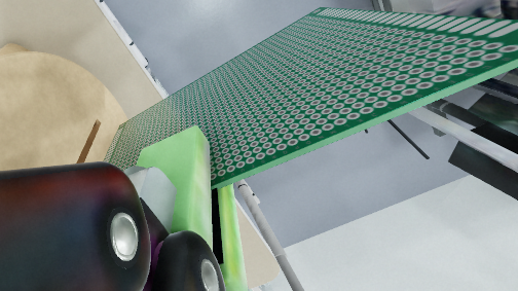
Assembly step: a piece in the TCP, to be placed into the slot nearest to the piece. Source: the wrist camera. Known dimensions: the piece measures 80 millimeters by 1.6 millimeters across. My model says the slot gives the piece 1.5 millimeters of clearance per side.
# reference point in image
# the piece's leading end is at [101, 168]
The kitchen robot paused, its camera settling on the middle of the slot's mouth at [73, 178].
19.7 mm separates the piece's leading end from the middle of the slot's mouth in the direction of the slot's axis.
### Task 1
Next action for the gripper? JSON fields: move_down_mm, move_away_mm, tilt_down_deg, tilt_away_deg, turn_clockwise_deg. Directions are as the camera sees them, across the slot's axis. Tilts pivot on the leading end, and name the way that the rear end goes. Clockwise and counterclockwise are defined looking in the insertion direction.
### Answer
{"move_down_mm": 1.5, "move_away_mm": 0.3, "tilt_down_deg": 11, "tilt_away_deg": -5, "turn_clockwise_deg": -13}
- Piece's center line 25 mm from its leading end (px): [143, 145]
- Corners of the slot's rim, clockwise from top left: [97, 118], [101, 123], [32, 281], [24, 275]
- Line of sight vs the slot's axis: 43°
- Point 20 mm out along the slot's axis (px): [102, 171]
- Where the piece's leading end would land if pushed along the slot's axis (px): [72, 175]
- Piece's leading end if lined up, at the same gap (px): [102, 171]
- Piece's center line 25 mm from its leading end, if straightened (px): [145, 156]
